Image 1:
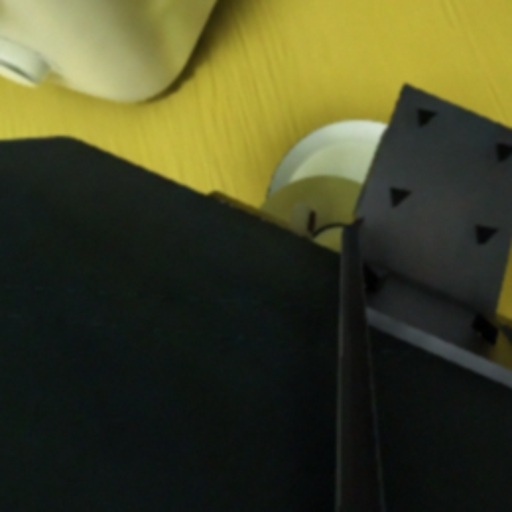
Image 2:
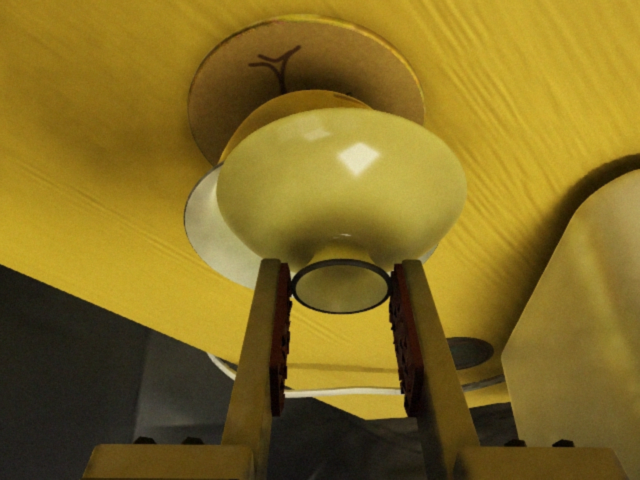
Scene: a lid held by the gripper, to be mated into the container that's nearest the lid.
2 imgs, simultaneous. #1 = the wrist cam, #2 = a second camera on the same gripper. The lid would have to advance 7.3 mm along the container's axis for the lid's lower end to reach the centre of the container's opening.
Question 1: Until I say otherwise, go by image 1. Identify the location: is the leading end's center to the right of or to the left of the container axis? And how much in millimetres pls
left, 18.0 mm
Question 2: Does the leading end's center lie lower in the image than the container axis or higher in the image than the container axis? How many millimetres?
lower, 21.5 mm
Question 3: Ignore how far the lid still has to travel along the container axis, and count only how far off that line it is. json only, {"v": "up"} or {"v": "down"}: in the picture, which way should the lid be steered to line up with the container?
{"v": "up"}
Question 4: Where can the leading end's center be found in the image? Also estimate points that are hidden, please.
(327, 263)
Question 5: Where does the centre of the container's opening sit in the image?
(364, 214)
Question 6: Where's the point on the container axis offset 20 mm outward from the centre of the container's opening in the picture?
(374, 208)
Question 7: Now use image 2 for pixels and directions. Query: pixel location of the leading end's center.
(340, 202)
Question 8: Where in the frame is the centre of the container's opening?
(313, 235)
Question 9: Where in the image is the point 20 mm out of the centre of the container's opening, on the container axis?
(312, 283)
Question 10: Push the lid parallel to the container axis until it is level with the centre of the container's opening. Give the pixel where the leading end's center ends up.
(340, 184)
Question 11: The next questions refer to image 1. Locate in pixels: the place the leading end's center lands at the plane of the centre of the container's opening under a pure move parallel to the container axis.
(325, 263)
